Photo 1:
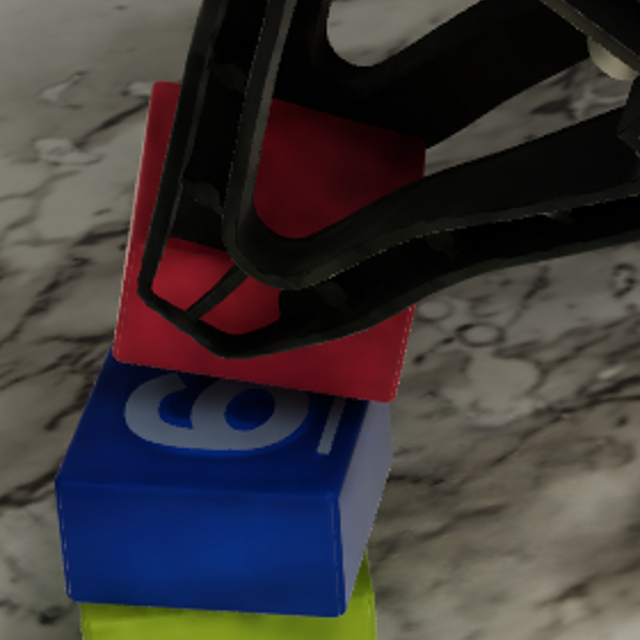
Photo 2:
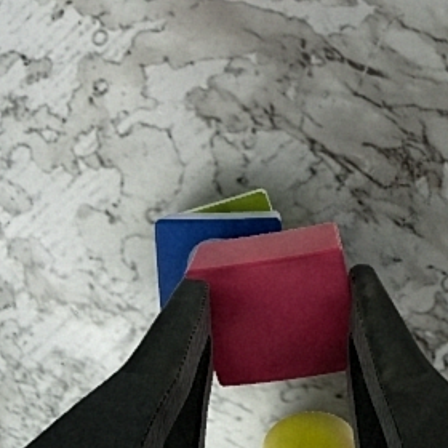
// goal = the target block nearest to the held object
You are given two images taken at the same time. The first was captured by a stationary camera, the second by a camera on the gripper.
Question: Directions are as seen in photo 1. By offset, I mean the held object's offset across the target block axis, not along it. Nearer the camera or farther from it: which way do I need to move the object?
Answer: Nearer the camera.
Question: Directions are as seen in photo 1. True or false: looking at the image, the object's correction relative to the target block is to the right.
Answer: False
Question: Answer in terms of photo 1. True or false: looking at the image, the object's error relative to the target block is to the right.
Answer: True
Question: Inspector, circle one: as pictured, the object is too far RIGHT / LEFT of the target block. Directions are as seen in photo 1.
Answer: Right
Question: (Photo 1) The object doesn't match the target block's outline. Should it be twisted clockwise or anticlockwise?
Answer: clockwise
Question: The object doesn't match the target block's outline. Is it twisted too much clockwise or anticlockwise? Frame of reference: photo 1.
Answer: anticlockwise
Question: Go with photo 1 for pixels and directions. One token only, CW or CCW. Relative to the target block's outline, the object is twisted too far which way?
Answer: CCW
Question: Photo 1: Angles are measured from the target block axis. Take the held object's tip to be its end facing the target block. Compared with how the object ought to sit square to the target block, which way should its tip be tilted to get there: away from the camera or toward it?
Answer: Toward it
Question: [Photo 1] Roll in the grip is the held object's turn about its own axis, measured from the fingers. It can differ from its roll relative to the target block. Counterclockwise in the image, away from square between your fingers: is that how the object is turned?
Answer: Yes
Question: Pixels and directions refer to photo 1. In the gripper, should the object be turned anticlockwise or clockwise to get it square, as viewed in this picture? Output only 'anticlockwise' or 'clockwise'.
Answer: clockwise
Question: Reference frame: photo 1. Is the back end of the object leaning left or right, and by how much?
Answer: Right, 12°
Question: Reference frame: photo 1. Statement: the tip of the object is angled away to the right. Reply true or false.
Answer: false
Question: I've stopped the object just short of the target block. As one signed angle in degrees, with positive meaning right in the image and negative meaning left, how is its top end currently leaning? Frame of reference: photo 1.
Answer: 12°
